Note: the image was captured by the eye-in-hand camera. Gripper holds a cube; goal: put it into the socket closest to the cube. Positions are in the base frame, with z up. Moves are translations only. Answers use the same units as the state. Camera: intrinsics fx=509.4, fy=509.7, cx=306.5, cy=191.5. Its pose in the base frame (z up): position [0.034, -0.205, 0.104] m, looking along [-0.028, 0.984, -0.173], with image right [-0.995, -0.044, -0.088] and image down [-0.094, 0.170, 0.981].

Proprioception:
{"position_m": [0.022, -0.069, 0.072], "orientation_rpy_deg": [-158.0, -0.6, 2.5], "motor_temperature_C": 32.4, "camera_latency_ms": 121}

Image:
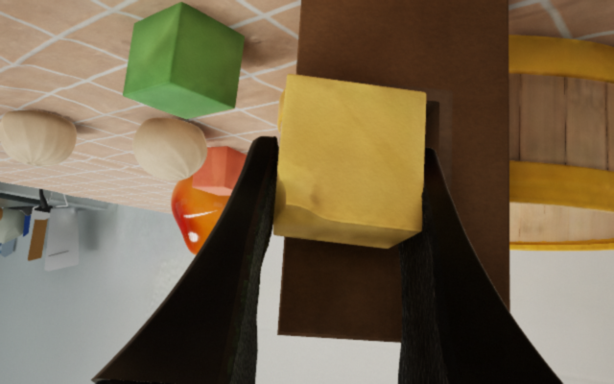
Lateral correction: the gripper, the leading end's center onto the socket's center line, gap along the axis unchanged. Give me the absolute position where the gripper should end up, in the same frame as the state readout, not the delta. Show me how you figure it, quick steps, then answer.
Now at [0.022, -0.069, 0.072]
Move by [-0.014, 0.000, -0.013]
x: 0.022 - 0.014 = 0.008
y: -0.069 + 0.000 = -0.069
z: 0.072 - 0.013 = 0.059
Answer: [0.008, -0.069, 0.059]
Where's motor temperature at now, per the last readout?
32.4 C
